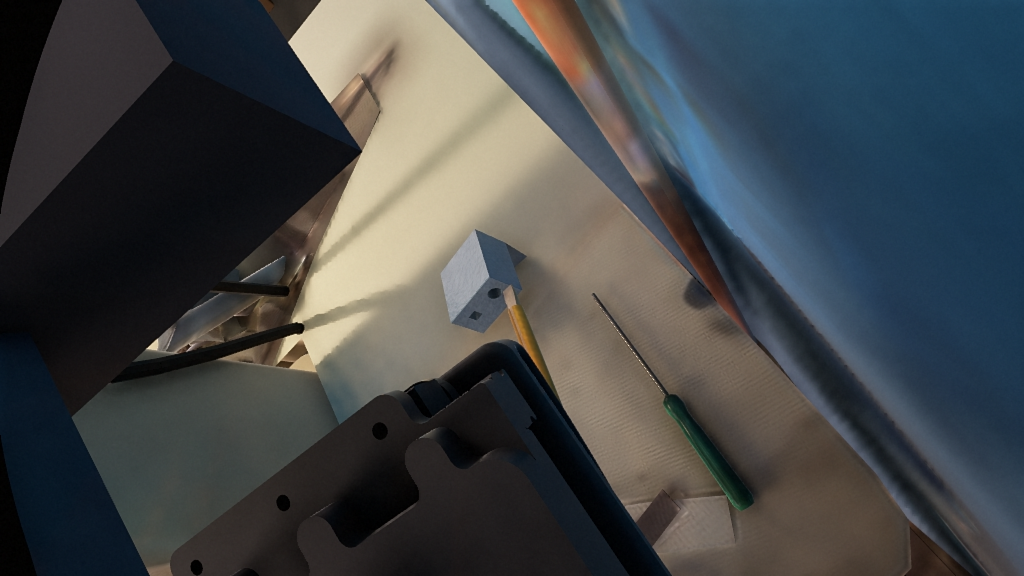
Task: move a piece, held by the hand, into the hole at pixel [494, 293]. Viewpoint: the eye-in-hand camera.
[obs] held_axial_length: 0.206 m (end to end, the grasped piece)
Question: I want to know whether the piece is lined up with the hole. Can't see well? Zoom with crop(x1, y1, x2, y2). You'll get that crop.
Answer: crop(470, 240, 570, 340)
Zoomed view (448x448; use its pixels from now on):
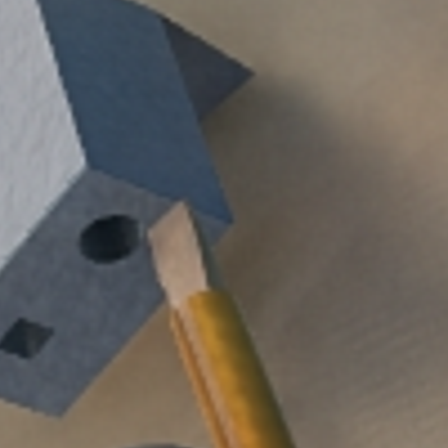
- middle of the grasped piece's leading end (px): [167, 216]
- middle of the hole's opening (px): [111, 238]
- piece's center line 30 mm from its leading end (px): [252, 411]
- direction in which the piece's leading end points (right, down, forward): [-0.29, -0.65, 0.70]
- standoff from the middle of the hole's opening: 2 mm
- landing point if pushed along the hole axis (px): [163, 203]
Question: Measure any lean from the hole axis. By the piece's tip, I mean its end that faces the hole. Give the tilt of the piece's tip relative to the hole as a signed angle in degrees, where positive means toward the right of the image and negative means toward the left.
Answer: -4°
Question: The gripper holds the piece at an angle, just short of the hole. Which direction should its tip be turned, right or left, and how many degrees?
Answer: Right, 4 degrees
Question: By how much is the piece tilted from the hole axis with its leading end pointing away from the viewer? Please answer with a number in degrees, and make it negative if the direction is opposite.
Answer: 0
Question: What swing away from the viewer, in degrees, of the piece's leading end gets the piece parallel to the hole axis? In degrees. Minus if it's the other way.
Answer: 0
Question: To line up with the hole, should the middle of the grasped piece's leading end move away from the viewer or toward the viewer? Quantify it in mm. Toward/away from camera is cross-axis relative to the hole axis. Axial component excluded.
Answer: away, 3 mm
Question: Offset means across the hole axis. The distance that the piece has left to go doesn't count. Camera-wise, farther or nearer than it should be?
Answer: Nearer
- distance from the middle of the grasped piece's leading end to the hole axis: 7 mm
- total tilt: 4°
